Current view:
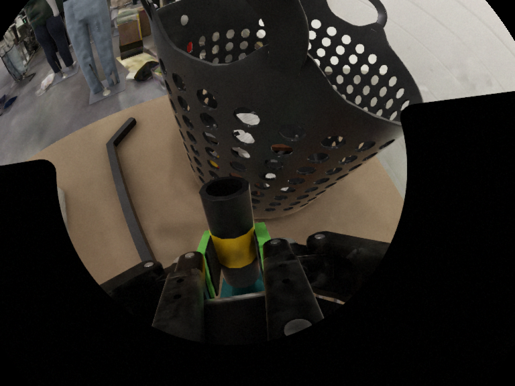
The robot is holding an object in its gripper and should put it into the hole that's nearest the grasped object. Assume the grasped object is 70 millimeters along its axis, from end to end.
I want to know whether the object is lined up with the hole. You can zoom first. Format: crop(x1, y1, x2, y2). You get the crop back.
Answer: crop(180, 150, 370, 340)
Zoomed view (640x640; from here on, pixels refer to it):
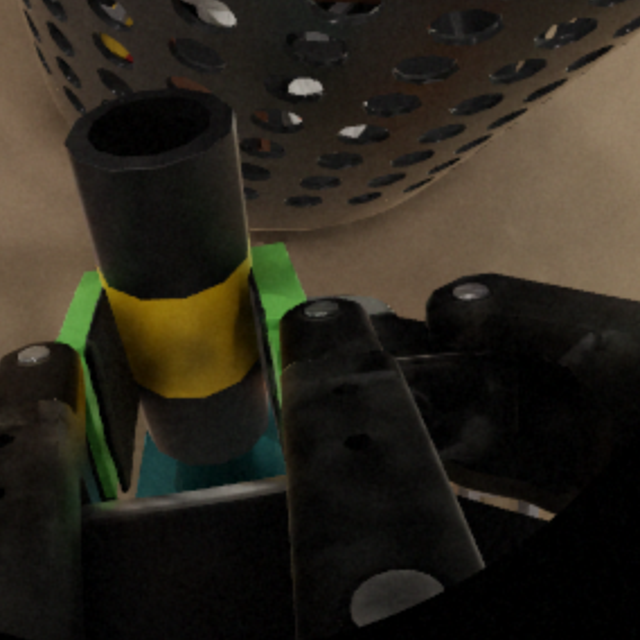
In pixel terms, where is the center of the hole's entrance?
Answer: (232, 474)
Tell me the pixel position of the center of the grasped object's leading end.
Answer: (208, 416)
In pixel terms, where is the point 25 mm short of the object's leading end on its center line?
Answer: (190, 335)
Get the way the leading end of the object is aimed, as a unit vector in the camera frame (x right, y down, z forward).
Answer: [0.08, 0.87, 0.49]
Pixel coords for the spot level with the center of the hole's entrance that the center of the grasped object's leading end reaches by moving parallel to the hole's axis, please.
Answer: (217, 466)
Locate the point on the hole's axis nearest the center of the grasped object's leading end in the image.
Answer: (224, 424)
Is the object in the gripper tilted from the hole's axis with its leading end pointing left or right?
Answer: right
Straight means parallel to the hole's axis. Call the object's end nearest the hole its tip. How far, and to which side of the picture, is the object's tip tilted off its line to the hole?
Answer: 2° to the right
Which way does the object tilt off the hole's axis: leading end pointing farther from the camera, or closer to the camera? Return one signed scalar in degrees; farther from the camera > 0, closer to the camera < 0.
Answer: 0
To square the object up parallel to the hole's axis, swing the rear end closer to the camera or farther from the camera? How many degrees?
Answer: 0°
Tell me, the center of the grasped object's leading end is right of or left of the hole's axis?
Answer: left
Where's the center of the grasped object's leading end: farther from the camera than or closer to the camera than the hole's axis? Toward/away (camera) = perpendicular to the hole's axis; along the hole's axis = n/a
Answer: farther
